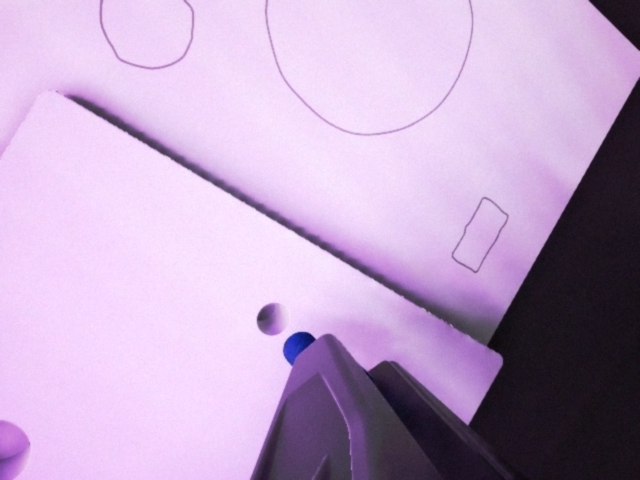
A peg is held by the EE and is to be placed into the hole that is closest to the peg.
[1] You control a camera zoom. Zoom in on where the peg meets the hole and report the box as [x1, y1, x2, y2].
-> [240, 270, 360, 390]
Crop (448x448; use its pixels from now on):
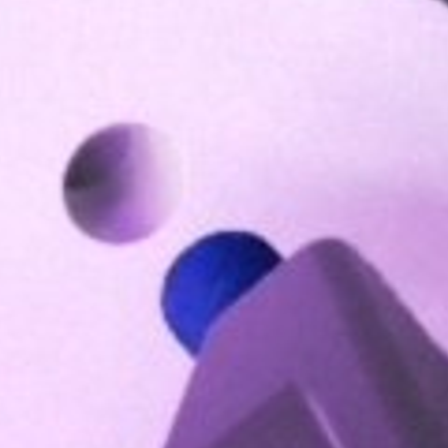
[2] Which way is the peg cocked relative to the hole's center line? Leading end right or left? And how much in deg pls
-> 0°
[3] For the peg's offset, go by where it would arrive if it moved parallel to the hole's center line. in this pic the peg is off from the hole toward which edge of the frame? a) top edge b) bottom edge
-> a
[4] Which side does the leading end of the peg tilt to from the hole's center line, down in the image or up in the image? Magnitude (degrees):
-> 0°
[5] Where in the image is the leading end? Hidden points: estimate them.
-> (221, 289)
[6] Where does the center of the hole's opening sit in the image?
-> (125, 183)
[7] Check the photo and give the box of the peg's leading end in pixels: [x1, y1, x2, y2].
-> [158, 226, 282, 351]
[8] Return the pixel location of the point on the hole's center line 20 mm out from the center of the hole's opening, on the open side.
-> (212, 273)
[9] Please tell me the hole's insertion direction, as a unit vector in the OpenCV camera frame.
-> [-0.34, -0.17, 0.92]
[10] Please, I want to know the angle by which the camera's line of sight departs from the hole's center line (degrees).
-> 23°
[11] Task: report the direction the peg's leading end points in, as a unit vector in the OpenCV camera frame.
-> [-0.34, -0.17, 0.93]
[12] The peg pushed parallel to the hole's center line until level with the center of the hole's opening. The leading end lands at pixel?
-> (105, 169)
